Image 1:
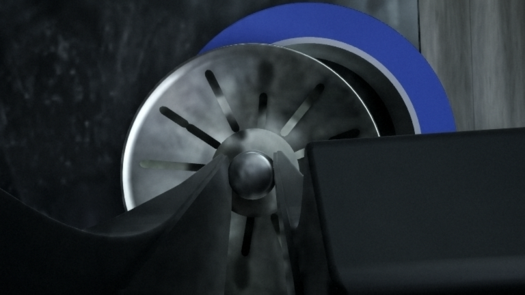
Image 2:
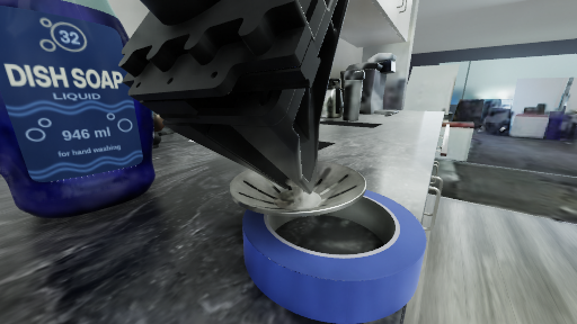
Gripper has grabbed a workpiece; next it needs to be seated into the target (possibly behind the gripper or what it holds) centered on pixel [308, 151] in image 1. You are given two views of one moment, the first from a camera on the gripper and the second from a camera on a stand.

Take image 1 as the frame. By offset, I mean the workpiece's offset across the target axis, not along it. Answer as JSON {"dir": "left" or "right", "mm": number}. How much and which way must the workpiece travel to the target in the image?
{"dir": "right", "mm": 19.1}

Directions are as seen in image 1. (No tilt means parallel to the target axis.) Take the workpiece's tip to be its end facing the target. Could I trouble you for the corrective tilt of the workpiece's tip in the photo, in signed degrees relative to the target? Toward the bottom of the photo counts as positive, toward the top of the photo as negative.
+3°

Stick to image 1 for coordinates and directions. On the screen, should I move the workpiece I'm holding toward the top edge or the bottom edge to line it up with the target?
top

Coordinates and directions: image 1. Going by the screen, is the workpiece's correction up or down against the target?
The correction is up on the screen.
